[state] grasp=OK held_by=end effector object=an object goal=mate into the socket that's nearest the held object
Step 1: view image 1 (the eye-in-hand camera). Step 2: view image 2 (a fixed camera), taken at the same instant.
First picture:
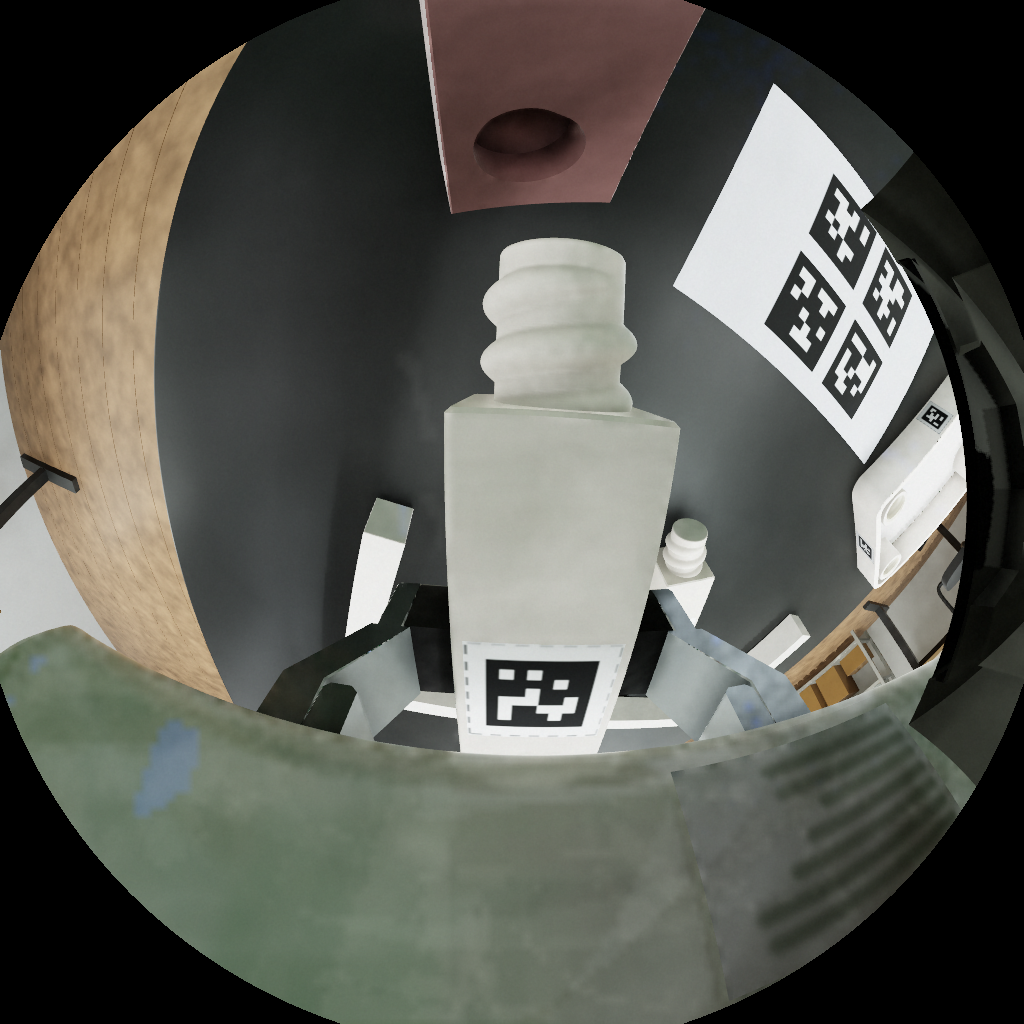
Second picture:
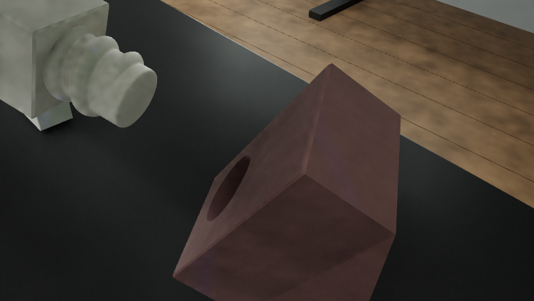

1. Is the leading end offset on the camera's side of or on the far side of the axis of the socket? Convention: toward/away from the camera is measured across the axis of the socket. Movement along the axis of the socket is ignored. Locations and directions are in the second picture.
camera's side
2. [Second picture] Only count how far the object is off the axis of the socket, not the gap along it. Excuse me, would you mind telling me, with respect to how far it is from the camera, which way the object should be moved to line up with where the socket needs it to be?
Farther from the camera
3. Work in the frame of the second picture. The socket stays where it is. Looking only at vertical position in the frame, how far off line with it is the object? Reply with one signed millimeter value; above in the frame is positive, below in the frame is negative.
+8.2 mm
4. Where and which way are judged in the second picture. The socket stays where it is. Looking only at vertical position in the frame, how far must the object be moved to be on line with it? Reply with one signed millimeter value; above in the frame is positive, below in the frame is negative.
-8.2 mm
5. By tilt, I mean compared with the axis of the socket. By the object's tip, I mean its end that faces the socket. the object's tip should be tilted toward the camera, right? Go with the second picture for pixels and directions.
no
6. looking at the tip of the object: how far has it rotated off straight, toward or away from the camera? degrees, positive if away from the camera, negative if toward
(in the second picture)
-21°
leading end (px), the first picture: (562, 257)
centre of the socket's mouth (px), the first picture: (531, 146)
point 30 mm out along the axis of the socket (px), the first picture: (564, 237)
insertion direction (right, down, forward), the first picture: [-0.19, -0.98, -0.09]
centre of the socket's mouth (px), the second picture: (228, 187)
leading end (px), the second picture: (138, 99)
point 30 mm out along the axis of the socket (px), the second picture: (151, 138)
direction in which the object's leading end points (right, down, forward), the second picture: [0.86, 0.50, -0.10]
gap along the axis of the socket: 39.9 mm
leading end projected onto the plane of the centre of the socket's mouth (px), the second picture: (243, 167)
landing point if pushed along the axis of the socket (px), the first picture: (515, 123)
